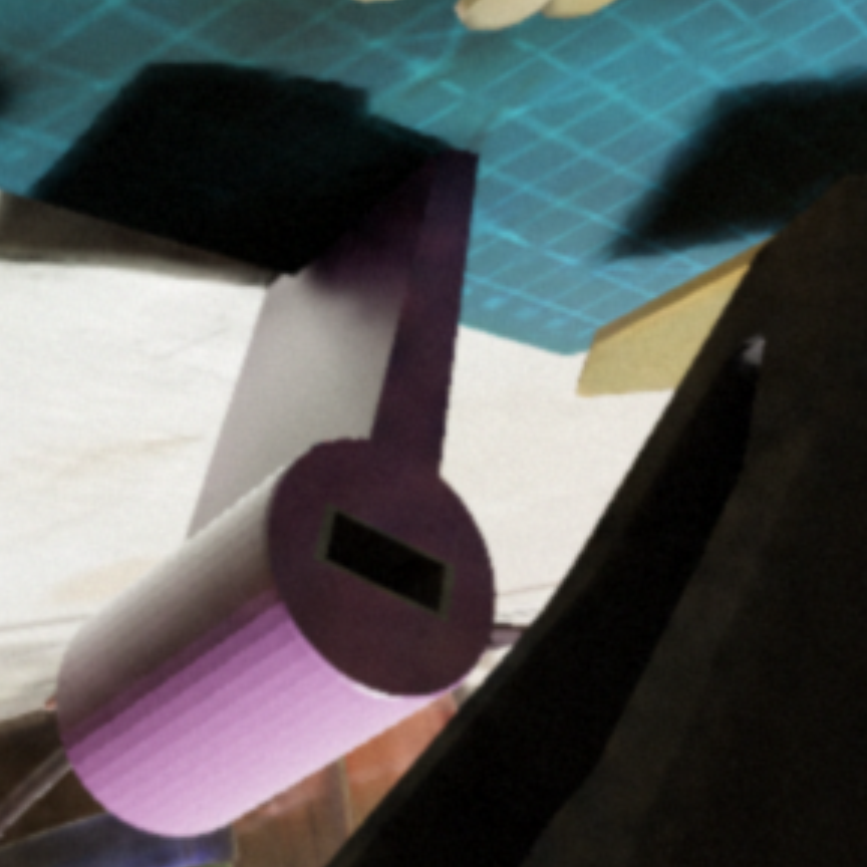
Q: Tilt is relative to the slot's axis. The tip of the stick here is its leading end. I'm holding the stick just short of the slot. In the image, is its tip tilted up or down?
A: Up
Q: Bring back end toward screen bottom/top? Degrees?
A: Toward screen top, 6°
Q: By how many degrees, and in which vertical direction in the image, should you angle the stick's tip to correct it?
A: 6° down
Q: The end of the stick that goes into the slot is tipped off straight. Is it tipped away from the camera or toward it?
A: away
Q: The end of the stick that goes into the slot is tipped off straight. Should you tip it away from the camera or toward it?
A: toward
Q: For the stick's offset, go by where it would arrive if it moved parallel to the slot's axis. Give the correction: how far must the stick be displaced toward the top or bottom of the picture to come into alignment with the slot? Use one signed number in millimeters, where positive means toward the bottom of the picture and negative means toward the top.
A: +3.4 mm
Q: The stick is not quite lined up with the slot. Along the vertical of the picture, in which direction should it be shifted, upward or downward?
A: Downward
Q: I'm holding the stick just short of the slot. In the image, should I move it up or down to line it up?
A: down
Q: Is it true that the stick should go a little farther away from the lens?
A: No
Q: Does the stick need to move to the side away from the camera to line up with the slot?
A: No
